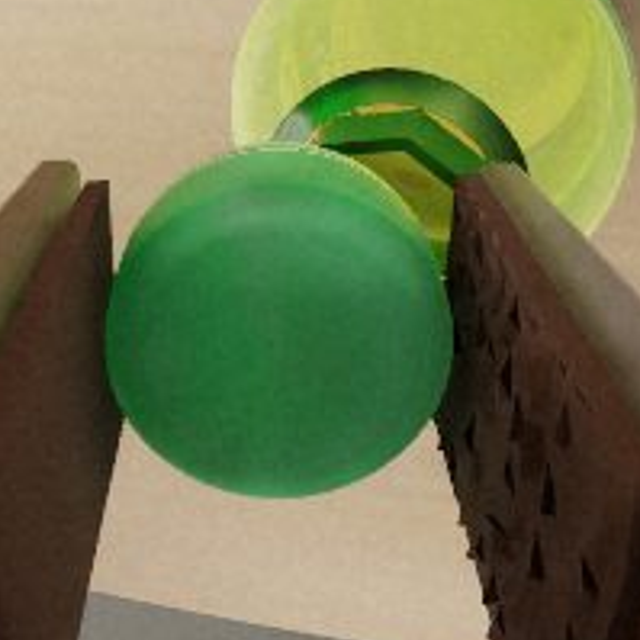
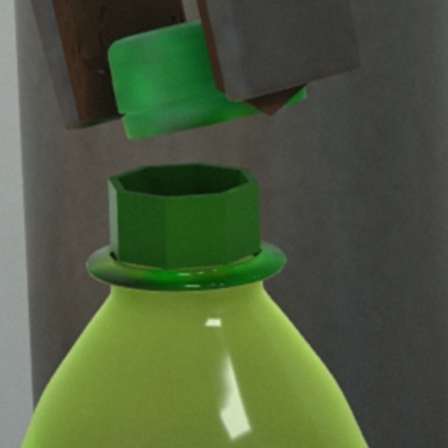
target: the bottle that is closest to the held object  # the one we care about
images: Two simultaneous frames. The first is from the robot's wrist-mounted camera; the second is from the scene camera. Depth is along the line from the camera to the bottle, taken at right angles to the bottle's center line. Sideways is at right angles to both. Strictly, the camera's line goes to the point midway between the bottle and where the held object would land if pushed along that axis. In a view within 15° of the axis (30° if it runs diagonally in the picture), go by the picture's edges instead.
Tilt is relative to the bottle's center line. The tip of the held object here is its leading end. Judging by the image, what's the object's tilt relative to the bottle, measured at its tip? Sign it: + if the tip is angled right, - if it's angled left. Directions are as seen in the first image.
-12°
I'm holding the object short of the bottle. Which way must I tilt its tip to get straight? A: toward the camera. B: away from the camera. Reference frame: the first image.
A
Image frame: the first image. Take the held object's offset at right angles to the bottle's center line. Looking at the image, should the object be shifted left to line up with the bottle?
No
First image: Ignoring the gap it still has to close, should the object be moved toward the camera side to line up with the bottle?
Yes
